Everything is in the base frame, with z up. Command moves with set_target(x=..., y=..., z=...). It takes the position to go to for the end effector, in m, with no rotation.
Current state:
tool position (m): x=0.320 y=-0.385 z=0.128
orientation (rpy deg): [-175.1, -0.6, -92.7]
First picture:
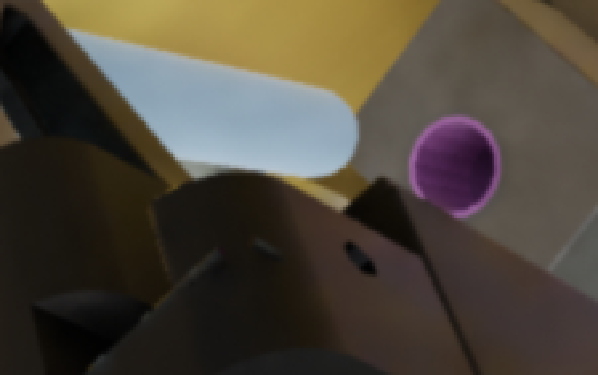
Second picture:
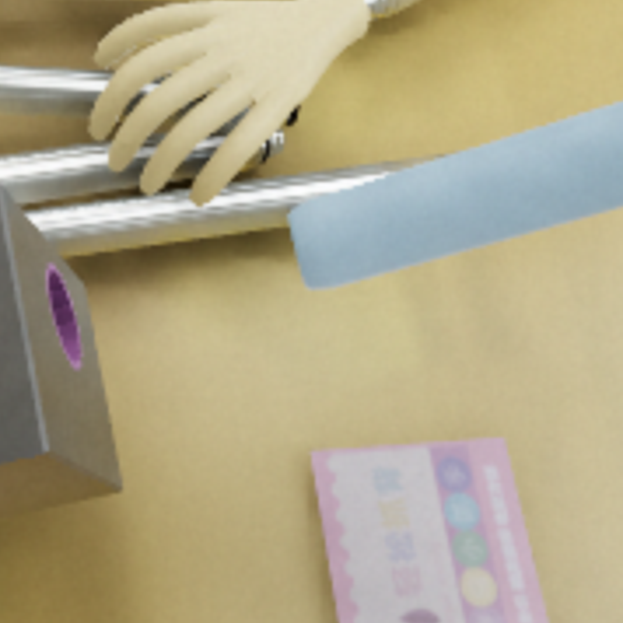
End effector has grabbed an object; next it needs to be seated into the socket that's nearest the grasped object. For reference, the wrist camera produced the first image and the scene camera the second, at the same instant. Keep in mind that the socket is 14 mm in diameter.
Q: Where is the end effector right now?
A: x=0.320 y=-0.385 z=0.128
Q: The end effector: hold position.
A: set_target(x=0.320, y=-0.385, z=0.128)
